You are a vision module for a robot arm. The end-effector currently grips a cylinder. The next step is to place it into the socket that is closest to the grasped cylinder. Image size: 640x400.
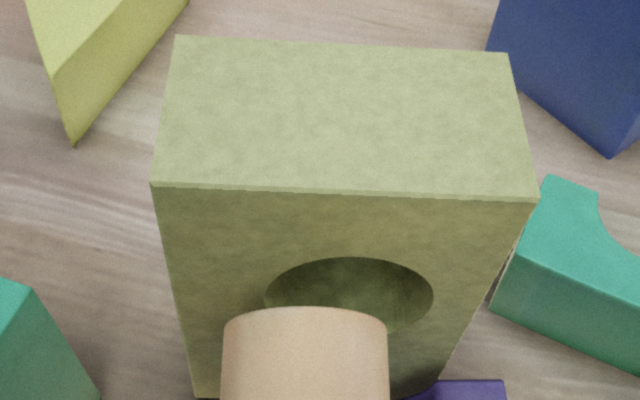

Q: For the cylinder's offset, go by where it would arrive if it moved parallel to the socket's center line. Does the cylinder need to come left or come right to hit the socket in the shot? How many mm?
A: Right, 10 mm
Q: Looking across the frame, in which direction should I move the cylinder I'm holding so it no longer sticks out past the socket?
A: To the right.
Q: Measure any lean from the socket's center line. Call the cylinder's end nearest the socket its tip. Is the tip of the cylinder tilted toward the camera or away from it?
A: toward
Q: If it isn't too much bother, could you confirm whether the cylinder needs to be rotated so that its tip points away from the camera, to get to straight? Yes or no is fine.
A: Yes
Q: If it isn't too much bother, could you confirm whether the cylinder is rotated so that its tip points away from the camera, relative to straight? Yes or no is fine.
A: No
